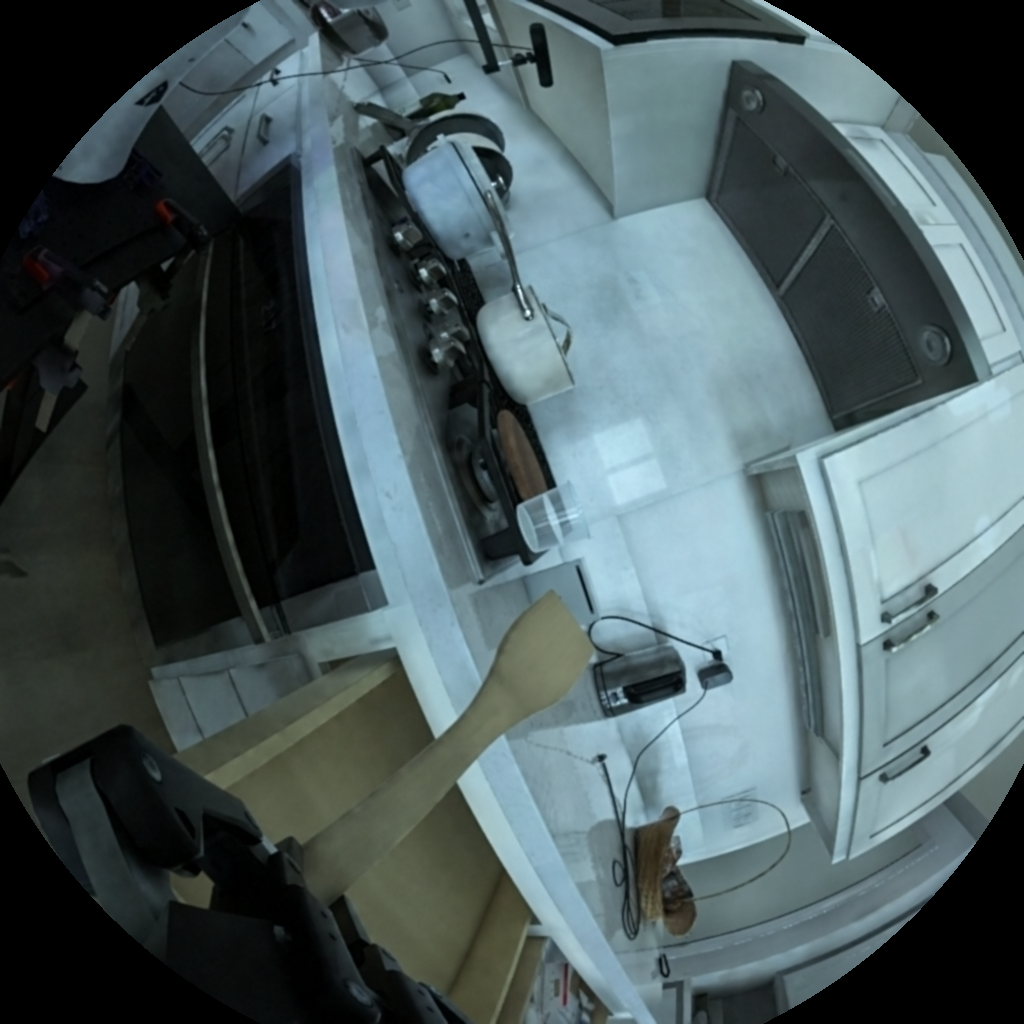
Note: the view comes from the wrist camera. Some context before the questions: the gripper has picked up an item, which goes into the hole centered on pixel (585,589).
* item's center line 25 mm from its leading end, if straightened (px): (569, 626)
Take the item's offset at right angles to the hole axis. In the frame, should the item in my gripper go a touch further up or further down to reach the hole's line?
down
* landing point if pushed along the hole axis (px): (594, 579)
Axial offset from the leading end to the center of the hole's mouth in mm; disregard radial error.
Hard to tell from nearly end-on: about 223 to 277 mm. A side view would settle it.
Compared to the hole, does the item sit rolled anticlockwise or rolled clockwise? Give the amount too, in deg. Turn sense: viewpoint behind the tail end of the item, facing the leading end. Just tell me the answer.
15.9° anticlockwise
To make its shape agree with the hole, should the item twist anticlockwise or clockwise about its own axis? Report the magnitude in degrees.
15.9° clockwise
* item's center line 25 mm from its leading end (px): (561, 634)
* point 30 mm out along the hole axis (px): (582, 593)
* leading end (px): (574, 619)
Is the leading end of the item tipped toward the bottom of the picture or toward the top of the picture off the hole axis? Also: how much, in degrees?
14.7° up
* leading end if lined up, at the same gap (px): (557, 635)
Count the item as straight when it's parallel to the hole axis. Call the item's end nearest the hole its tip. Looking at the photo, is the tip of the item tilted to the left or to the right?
To the right.
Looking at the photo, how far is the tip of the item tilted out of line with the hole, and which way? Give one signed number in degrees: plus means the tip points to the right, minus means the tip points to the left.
14.6°
